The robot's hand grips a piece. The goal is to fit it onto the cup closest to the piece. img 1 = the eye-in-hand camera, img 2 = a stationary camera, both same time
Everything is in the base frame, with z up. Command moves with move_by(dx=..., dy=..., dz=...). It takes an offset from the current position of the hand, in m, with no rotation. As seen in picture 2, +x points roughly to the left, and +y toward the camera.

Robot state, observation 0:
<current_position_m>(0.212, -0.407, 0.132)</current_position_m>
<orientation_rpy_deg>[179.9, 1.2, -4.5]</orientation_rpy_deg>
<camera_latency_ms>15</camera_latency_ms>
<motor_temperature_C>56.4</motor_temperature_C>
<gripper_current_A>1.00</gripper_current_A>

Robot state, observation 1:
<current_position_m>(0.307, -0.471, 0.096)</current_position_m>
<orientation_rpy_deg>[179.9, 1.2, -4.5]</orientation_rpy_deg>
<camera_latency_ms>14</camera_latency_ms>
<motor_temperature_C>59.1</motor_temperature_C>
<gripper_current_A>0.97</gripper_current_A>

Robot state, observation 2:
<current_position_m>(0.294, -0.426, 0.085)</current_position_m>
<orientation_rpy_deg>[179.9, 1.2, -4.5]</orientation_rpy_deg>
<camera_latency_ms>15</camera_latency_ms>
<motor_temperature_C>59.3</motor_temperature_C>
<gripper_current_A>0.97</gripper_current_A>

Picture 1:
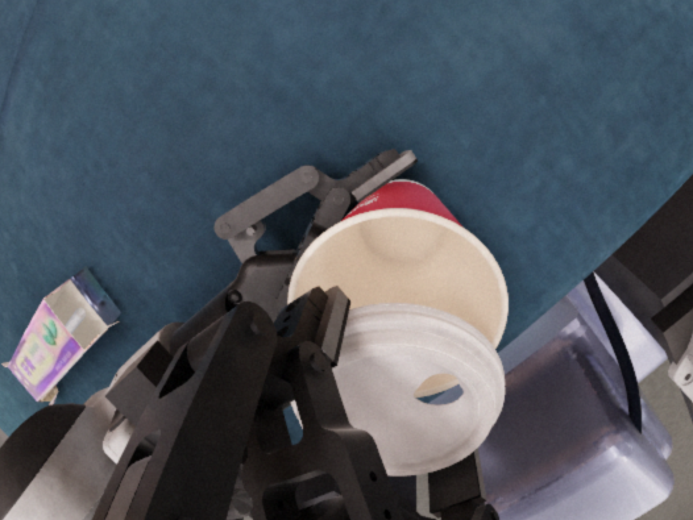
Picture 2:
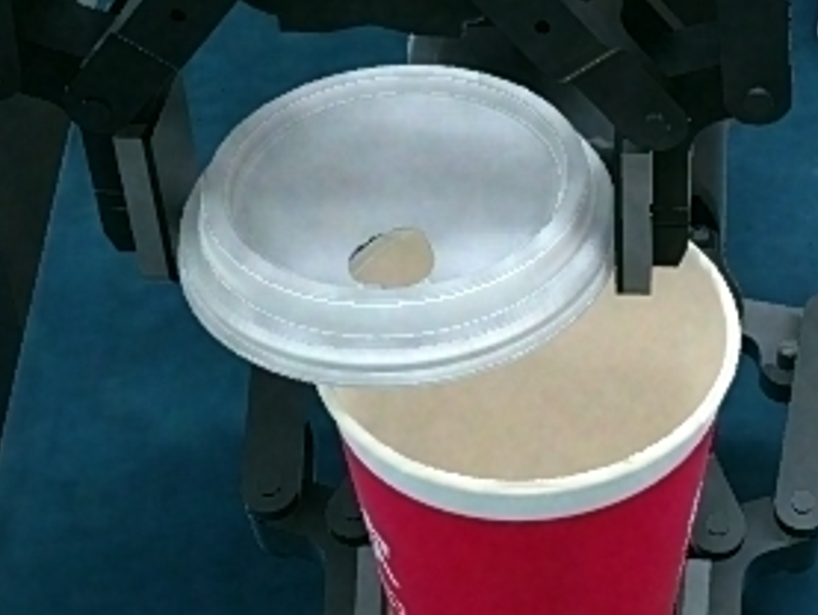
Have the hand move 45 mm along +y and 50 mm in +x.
move_by(dx=0.050, dy=0.045, dz=0.000)

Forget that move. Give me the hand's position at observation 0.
(0.212, -0.407, 0.132)
